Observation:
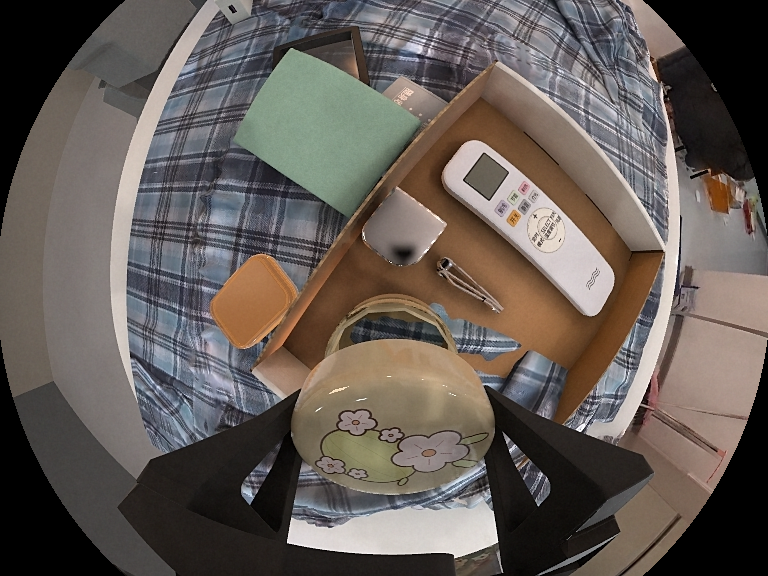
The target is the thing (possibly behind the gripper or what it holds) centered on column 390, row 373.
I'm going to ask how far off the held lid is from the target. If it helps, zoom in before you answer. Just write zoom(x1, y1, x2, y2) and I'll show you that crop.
zoom(210, 236, 550, 576)
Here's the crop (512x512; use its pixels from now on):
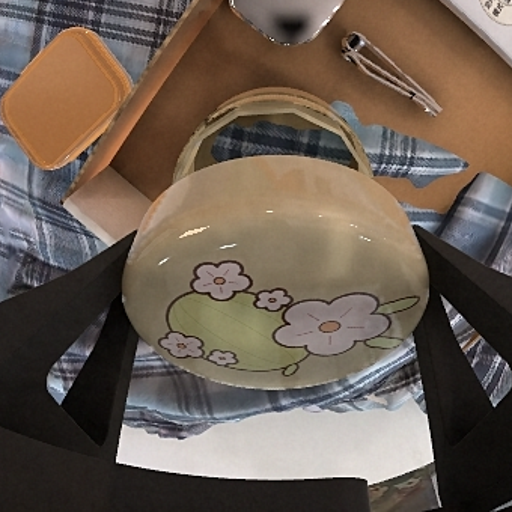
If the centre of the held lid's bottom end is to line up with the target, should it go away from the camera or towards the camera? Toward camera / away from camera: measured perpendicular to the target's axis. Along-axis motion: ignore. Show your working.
Leading end at (275, 272), target at (272, 207)
Gap along the axis ≈ 32.2 mm
Pushed straight on, it lands at (277, 221)
Its miss has a component of 13.8 px away from the camera
Scale that way ≈ 2.65 px/mm
Offset = 13.8 / 2.65 = 5.2 mm
Answer: towards
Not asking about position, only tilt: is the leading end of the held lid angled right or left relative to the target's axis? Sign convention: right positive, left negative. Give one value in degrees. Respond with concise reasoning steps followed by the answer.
Leading end at (275, 272)
20 mm back along its center line: (275, 333)
If it were straight, that would be at (273, 319)
The difference has a component of 3.8 px right
At about 4.45 px/mm, that's 3.8 / 4.45 = 0.9 mm
Its rear end leans asin(0.9 / 20) = 3° that way, so its leading end points left
Answer: -3
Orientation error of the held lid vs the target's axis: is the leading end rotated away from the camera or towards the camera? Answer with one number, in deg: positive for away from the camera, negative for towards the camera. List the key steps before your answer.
Leading end at (275, 272)
20 mm back along its center line: (275, 333)
If it were straight, that would be at (273, 319)
The difference has a component of 16.0 px away from the camera
At about 3.16 px/mm, that's 16.0 / 3.16 = 5.1 mm
Its rear end leans asin(5.1 / 20) = 15° that way, so its leading end points towards the camera
Answer: -15
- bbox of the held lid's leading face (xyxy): [136, 154, 414, 344]
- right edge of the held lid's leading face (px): (410, 268)
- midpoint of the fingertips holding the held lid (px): (275, 249)
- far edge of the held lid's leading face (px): (268, 344)
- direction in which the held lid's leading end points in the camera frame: [0.02, -0.35, 0.94]
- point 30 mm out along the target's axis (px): (268, 252)
